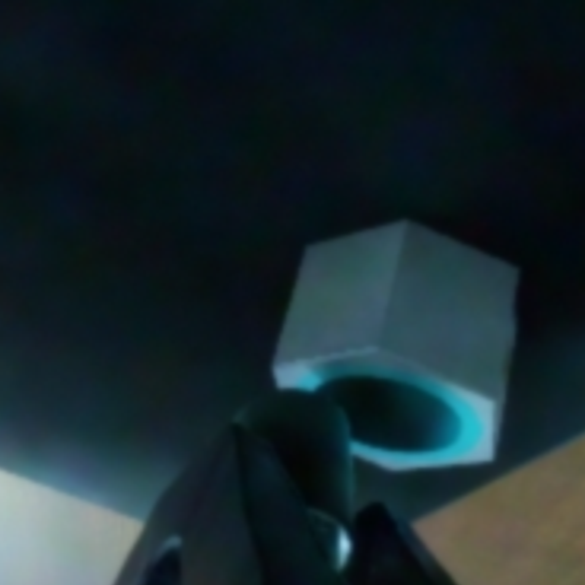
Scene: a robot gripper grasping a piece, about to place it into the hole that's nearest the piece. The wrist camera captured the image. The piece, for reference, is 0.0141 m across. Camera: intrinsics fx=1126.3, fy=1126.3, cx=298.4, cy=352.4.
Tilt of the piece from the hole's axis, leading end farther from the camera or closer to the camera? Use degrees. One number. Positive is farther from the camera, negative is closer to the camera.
26

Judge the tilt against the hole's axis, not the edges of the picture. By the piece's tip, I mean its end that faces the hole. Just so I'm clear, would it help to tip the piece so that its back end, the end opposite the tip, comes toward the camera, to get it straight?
No

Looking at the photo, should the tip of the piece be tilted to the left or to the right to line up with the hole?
To the right.

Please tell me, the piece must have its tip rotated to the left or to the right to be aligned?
To the right.

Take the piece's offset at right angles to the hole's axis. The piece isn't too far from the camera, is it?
No, it isn't.

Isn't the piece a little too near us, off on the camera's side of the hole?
Yes

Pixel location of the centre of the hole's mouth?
(385, 416)

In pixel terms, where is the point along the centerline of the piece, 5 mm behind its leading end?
(290, 460)

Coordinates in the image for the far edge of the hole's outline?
(375, 448)

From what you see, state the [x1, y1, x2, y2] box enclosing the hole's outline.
[310, 375, 463, 453]

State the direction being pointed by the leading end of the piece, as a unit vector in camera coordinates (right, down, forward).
[-0.02, -0.59, 0.81]

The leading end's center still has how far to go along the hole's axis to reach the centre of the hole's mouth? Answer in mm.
6.6 mm

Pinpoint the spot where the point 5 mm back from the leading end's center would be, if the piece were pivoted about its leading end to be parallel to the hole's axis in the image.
(279, 469)

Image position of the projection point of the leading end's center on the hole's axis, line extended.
(374, 464)

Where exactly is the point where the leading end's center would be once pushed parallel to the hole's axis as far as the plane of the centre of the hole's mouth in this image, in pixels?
(302, 384)
